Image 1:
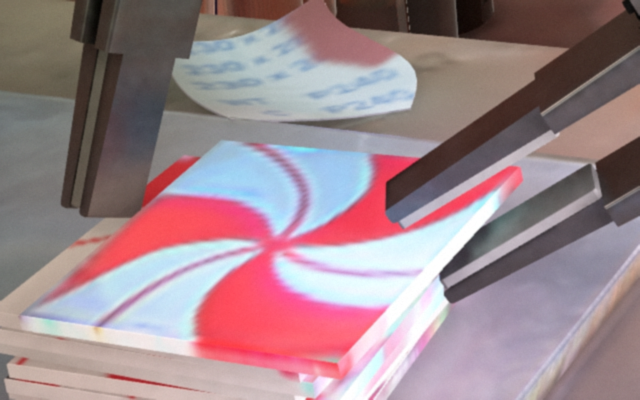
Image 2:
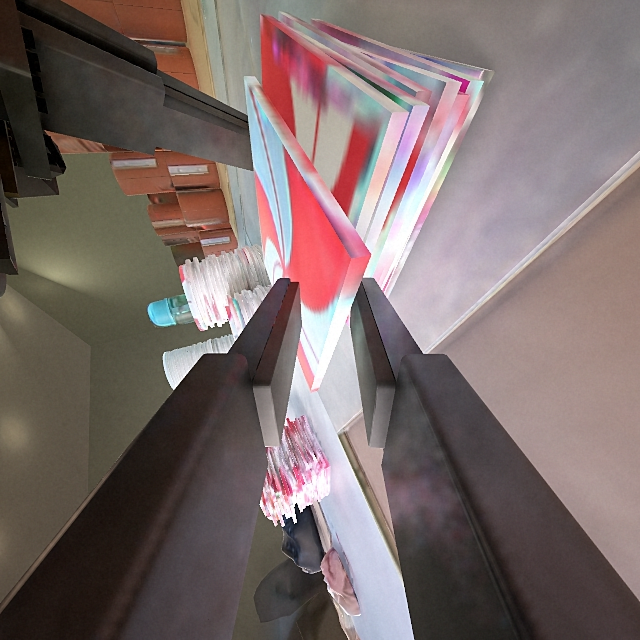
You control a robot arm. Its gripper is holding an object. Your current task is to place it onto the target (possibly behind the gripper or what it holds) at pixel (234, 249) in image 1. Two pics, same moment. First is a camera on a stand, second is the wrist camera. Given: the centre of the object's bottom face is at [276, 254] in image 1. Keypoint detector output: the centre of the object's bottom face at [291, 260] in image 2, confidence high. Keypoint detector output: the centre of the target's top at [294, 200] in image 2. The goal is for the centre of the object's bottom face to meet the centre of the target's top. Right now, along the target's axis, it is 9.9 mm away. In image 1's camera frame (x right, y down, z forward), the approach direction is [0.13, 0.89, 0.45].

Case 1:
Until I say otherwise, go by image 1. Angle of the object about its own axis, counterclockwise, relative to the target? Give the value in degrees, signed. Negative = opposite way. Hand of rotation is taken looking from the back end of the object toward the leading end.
-1
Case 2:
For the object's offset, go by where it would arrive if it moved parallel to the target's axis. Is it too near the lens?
Yes
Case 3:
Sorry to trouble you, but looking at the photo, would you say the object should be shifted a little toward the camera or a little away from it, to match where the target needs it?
away
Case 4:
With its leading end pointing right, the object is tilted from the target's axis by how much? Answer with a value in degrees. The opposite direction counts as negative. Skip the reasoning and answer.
4
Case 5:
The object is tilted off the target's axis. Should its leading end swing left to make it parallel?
Yes
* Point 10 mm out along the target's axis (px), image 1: [229, 218]
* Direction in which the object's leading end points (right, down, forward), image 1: [0.20, 0.87, 0.45]
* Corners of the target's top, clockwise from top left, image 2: [257, 11], [394, 110], [322, 337], [265, 226]
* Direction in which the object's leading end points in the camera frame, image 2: [0.93, -0.25, 0.28]
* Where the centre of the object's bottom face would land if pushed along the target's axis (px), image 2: [311, 256]
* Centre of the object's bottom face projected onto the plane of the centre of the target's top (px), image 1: [281, 286]
